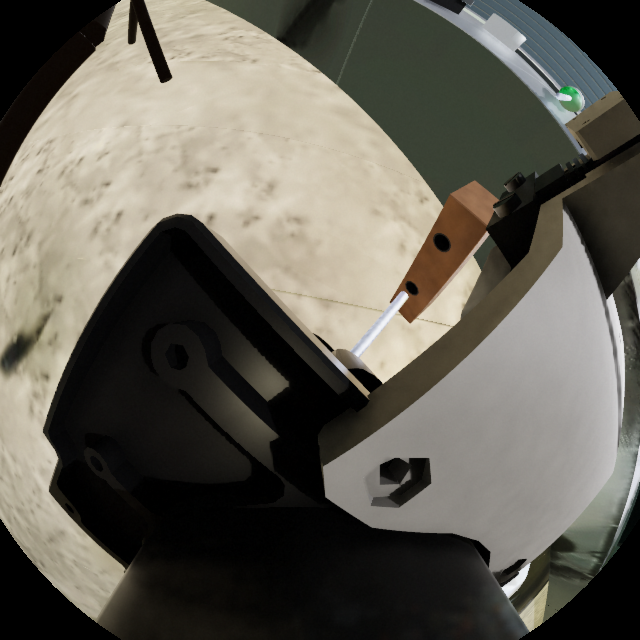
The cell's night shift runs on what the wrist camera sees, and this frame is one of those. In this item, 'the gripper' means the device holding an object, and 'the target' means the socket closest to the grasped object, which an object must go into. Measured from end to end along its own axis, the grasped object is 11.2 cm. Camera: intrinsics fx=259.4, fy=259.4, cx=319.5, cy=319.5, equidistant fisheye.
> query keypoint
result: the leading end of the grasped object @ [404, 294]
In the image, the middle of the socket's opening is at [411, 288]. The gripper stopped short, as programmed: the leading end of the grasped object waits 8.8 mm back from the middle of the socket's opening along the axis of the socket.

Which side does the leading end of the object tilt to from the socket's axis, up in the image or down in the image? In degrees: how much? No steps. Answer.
9° up

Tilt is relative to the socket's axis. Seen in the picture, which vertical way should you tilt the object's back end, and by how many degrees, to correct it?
Up, 9°

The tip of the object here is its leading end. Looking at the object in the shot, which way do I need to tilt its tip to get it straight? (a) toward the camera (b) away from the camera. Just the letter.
a

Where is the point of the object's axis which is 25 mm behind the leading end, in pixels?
[382, 321]

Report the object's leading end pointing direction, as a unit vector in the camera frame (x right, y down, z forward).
[0.66, -0.65, 0.38]

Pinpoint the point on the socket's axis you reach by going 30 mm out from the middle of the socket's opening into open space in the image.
[380, 314]

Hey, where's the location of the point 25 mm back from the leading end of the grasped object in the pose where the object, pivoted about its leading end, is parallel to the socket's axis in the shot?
[376, 317]

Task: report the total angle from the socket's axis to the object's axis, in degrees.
10
